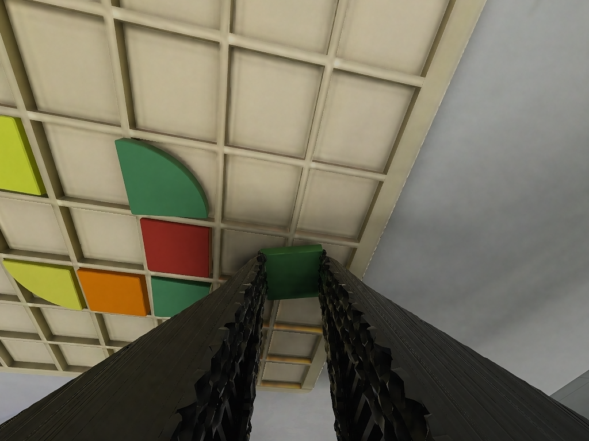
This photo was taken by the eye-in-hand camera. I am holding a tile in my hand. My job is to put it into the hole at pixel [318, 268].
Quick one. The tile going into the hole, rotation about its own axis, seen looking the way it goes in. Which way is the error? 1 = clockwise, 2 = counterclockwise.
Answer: 2
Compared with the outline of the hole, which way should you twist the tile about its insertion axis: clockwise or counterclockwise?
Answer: Twist it clockwise.
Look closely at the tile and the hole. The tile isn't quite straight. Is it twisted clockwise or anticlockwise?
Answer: anticlockwise
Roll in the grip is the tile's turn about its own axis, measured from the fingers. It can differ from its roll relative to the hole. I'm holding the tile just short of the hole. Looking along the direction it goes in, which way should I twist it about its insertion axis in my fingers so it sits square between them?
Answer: Clockwise
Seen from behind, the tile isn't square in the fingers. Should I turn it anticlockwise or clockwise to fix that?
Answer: clockwise
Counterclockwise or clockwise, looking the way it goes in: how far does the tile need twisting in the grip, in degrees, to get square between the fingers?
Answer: clockwise, 6 degrees
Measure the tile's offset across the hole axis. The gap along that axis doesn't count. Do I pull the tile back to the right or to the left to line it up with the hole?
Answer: right
